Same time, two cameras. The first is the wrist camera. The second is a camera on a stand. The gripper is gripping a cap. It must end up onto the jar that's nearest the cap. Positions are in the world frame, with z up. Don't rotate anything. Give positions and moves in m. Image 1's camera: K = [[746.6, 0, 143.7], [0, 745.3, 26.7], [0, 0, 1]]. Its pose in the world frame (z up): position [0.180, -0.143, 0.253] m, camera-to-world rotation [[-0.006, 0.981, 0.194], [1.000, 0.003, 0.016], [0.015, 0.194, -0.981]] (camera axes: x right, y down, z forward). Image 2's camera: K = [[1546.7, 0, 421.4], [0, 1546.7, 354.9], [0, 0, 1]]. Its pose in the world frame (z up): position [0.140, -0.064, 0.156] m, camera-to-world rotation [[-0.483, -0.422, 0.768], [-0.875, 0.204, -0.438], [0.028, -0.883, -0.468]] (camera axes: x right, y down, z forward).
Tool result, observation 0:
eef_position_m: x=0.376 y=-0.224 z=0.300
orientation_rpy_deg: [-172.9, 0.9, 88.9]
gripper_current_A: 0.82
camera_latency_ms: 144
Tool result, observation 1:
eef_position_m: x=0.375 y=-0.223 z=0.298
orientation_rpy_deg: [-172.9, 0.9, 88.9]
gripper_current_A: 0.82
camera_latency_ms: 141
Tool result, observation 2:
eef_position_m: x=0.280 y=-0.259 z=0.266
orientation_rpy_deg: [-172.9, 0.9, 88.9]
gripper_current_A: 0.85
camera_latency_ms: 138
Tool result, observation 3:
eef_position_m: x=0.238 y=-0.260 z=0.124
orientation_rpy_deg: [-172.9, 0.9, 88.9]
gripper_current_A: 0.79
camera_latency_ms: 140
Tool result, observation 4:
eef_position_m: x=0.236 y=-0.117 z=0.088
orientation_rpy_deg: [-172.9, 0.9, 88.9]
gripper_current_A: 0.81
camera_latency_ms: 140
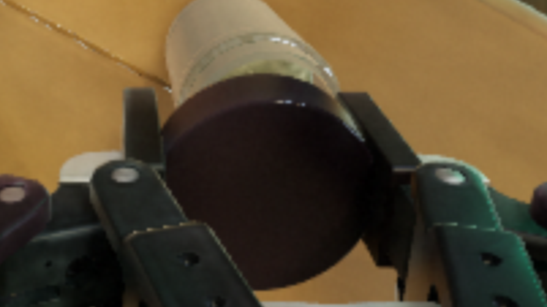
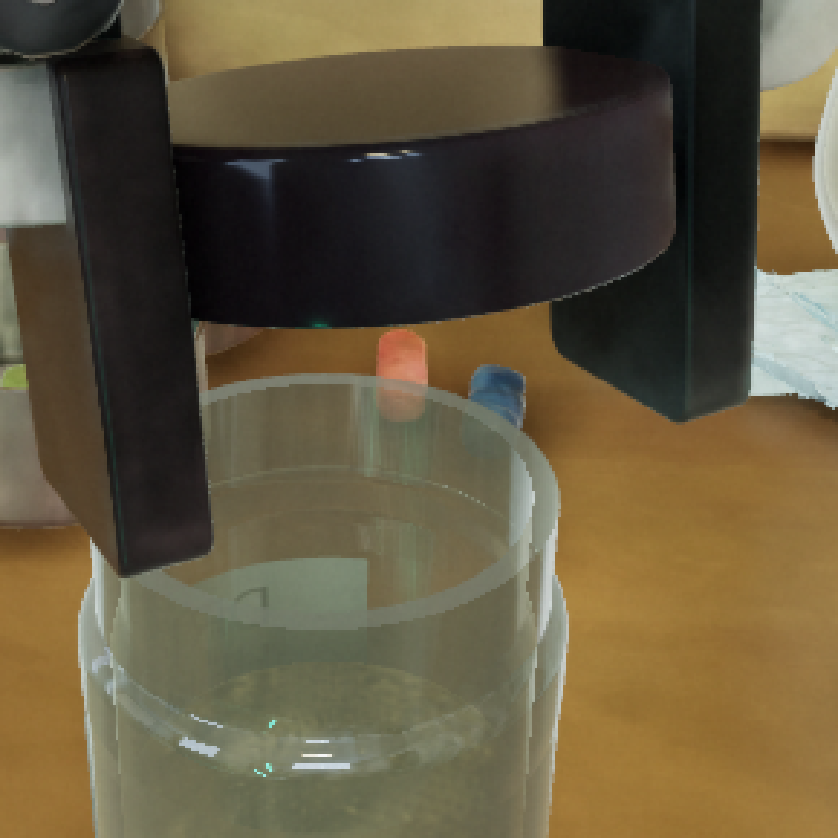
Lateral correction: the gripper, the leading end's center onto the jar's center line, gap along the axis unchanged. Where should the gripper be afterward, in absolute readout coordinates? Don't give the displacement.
x=0.235 y=-0.111 z=0.088
